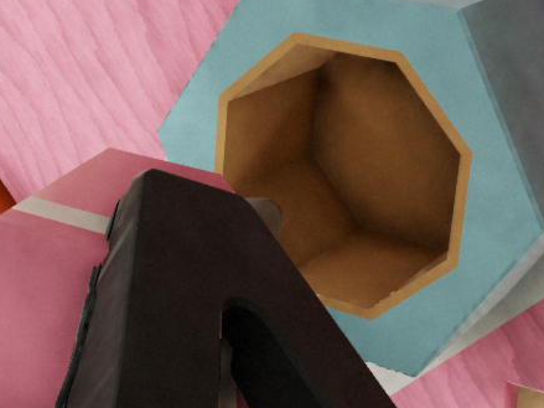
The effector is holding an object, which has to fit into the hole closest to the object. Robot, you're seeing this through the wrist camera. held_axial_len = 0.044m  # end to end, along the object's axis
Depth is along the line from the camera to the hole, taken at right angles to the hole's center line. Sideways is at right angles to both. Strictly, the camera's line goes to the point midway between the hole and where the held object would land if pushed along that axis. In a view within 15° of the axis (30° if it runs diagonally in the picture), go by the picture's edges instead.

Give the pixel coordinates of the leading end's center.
(268, 213)
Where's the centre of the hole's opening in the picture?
(333, 177)
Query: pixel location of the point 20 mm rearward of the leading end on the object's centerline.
(182, 284)
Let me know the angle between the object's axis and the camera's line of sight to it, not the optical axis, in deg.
37
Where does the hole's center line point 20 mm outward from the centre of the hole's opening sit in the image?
(255, 219)
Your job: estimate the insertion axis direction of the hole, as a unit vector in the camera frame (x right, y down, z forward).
[0.54, -0.23, 0.81]
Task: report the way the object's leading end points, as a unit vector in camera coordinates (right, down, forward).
[0.51, -0.35, 0.78]
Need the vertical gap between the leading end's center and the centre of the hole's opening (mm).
15
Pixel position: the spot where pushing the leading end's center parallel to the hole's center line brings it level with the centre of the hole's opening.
(324, 183)
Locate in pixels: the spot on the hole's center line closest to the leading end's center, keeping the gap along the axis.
(277, 207)
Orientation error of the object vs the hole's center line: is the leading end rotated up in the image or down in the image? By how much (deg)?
7° up
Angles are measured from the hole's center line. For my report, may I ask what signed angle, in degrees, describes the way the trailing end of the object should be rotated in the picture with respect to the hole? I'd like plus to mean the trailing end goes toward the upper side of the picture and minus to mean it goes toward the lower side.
+7°
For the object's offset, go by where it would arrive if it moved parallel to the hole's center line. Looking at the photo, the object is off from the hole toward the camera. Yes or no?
No
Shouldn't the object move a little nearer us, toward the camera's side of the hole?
Yes
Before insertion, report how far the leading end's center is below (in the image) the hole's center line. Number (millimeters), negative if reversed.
0
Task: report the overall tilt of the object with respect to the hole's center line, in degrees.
7
